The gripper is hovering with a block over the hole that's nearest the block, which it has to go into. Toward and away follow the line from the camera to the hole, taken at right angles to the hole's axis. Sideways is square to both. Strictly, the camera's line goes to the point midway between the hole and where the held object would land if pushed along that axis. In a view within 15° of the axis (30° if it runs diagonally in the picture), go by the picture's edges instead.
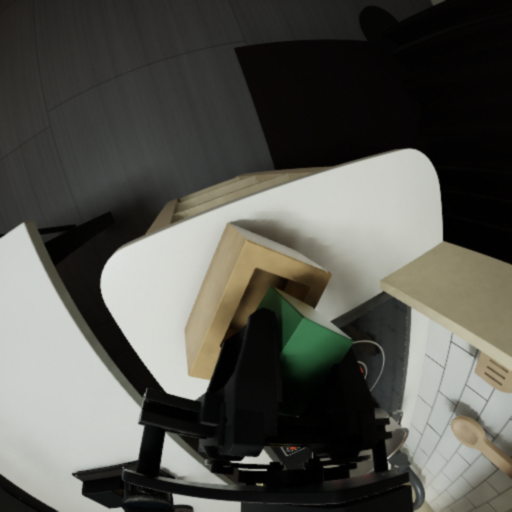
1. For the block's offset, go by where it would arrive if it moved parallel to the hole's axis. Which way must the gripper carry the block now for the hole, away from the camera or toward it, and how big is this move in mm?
Toward the camera, 4.8 mm.
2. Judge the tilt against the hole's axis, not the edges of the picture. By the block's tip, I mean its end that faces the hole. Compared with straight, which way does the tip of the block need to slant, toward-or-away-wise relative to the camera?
Toward the camera
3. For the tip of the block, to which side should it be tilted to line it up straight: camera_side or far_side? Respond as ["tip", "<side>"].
["tip", "camera_side"]
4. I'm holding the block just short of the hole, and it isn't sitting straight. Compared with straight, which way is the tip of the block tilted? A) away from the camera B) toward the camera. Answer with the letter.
A
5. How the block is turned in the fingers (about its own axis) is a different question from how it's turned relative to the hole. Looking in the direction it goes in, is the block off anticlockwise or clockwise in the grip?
clockwise
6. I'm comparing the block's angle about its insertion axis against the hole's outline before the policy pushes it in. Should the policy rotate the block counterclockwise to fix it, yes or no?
Yes.
